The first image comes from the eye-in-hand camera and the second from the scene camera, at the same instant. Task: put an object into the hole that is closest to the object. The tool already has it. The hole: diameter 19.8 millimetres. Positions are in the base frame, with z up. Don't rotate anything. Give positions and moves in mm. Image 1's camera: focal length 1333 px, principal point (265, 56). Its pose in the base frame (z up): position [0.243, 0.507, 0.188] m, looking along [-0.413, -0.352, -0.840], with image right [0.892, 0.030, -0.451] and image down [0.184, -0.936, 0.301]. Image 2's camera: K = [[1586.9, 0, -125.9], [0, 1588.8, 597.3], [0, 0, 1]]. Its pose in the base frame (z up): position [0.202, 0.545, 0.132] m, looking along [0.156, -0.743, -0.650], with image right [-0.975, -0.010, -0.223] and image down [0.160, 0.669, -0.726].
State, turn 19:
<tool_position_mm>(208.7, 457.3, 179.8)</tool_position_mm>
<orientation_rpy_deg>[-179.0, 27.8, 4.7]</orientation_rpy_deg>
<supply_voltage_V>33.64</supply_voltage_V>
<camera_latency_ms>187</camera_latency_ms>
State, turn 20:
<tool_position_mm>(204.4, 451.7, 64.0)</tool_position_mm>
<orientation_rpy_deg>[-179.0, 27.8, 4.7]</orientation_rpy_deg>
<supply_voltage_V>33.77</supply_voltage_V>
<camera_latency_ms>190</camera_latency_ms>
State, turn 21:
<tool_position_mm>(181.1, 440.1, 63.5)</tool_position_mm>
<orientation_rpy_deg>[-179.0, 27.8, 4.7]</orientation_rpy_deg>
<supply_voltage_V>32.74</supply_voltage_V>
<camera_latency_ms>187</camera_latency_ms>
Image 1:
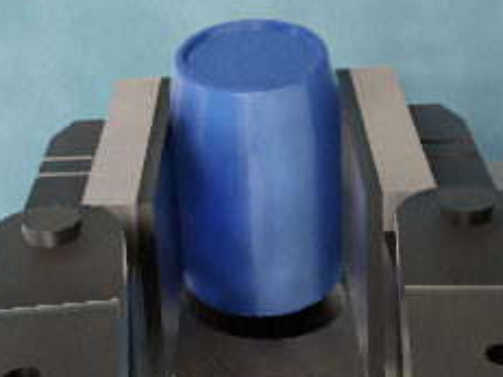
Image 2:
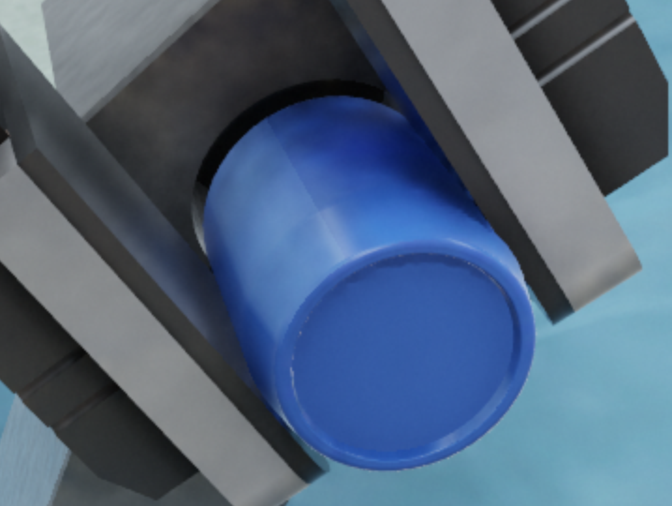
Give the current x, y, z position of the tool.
(181.1, 440.1, 63.5)

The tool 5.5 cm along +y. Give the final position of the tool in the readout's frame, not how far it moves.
(181.1, 495.1, 63.5)

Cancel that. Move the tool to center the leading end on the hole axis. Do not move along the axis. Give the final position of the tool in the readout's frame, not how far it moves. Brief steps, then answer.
Now at (181.1, 440.1, 63.5)
Move by (0.0, 0.0, -0.3)
x: 181.1 + 0.0 = 181.1
y: 440.1 + 0.0 = 440.1
z: 63.5 - 0.3 = 63.2
So: (181.1, 440.1, 63.2)
